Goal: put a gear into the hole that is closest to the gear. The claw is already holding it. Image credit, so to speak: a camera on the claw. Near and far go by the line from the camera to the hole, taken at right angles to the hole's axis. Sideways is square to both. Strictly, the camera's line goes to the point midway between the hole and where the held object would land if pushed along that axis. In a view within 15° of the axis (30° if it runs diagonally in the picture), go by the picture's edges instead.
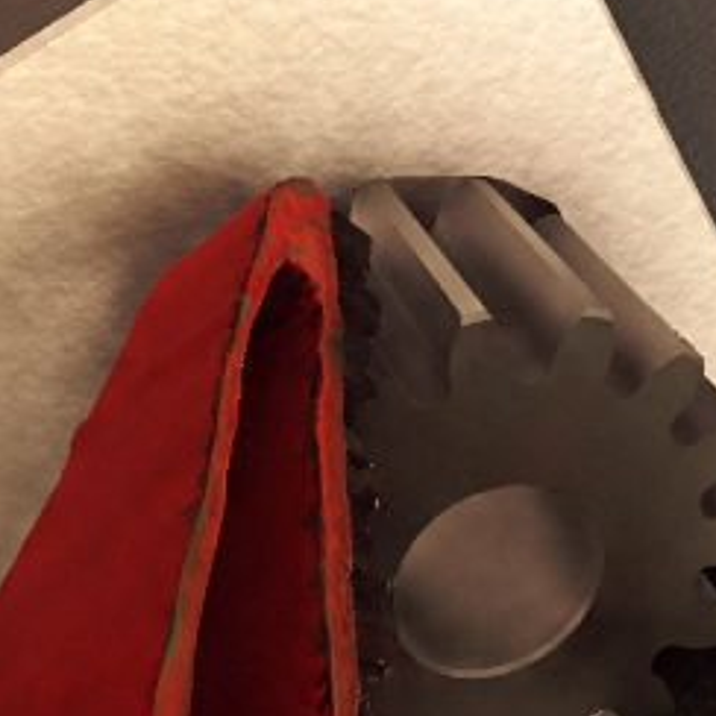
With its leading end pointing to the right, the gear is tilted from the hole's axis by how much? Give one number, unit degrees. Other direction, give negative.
0
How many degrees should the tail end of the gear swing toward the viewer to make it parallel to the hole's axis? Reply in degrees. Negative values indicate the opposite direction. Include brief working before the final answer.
Leading end at (397,406)
20 mm back along its center line: (474,540)
If it were straight, that would be at (479,549)
The difference has a component of 10.5 px toward the viewer
At about 10.34 px/mm, that's 10.5 / 10.34 = 1.0 mm
Its tail end leans asin(1.0 / 20) = 3° that way, so its leading end points away from the viewer
Answer: -3
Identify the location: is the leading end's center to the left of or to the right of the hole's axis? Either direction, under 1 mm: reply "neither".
neither
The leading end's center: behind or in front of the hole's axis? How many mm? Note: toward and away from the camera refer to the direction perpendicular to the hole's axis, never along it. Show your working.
Leading end at (397,406), hole at (407,412)
Gap along the axis ≈ 2.5 mm
Pushed straight in, it lands at (388,391)
Its miss has a component of 28.0 px toward the viewer
Scale that way ≈ 9.34 px/mm
Offset = 28.0 / 9.34 = 3.0 mm
Answer: 3.0 mm in front
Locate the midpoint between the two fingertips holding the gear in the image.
(464,449)
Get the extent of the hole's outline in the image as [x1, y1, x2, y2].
[147, 176, 638, 622]
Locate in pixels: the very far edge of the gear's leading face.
(495,575)
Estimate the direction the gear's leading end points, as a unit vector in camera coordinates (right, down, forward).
[-0.32, -0.34, 0.88]
